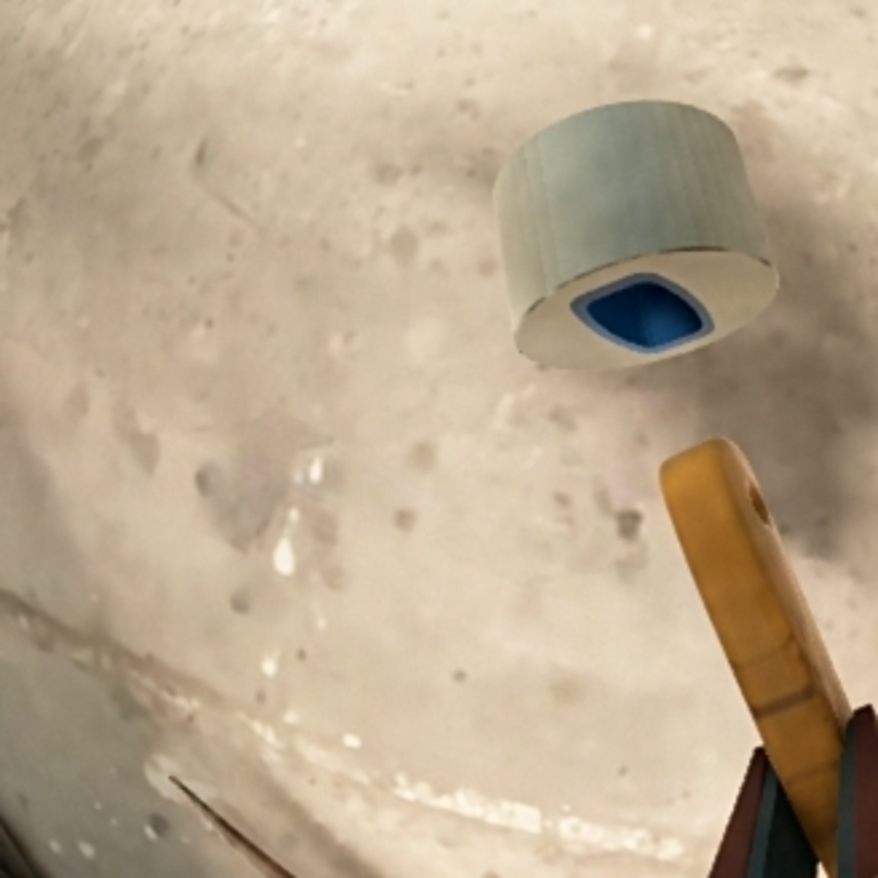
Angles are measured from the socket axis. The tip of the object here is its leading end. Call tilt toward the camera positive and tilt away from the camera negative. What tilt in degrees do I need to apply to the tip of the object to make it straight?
+8°

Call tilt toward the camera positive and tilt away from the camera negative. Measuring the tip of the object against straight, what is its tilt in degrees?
-8°

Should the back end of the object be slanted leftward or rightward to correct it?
It should be slanted leftward.

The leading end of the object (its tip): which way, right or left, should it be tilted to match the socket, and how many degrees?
Right, 6°

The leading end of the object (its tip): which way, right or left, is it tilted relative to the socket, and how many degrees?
Left, 6°

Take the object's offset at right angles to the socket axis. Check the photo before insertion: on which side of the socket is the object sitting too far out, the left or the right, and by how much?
The right, 3.6 mm

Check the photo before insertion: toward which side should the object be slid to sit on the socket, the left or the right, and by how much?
The left, 3.6 mm

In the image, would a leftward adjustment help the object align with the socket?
Yes
